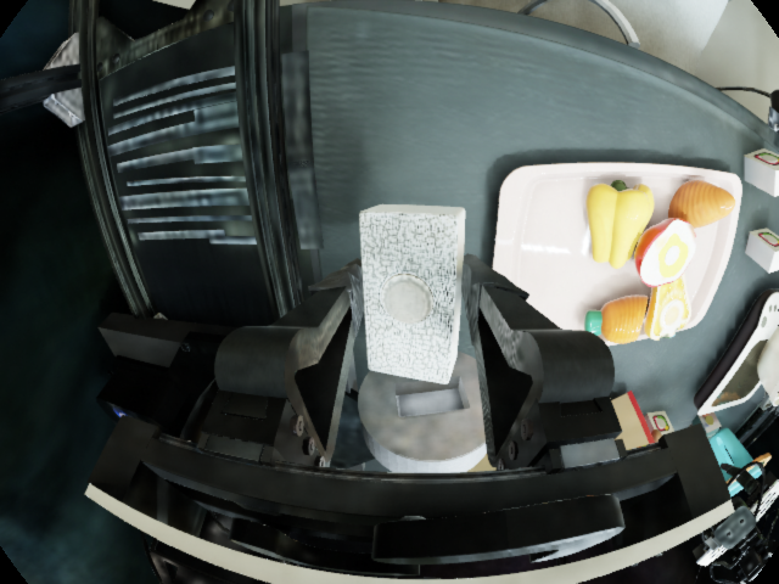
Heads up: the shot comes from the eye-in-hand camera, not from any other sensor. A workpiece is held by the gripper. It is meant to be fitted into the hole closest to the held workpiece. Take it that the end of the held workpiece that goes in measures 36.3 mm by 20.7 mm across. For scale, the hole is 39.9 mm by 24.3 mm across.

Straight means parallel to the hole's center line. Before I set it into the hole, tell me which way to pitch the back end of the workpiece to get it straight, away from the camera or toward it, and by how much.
Toward the camera by 11°

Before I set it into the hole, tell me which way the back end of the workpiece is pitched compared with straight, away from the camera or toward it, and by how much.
Away from the camera by 11°

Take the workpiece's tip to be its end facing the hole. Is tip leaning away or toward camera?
toward

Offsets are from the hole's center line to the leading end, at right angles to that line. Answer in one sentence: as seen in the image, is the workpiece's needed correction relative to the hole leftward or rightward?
Its needed correction is rightward.

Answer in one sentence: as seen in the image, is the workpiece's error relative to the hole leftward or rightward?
Its error is leftward.

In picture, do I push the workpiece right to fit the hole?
Yes

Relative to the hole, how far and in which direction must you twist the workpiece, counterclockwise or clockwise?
Twist it 25° counterclockwise.

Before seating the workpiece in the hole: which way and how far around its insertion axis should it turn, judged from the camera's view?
counterclockwise 25°

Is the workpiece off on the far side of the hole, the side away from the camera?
No

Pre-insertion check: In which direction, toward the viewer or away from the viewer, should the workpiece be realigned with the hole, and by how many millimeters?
Away from the viewer, 13 mm

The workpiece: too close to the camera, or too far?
Too close

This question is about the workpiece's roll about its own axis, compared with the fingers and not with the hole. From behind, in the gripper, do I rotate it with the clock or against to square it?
against
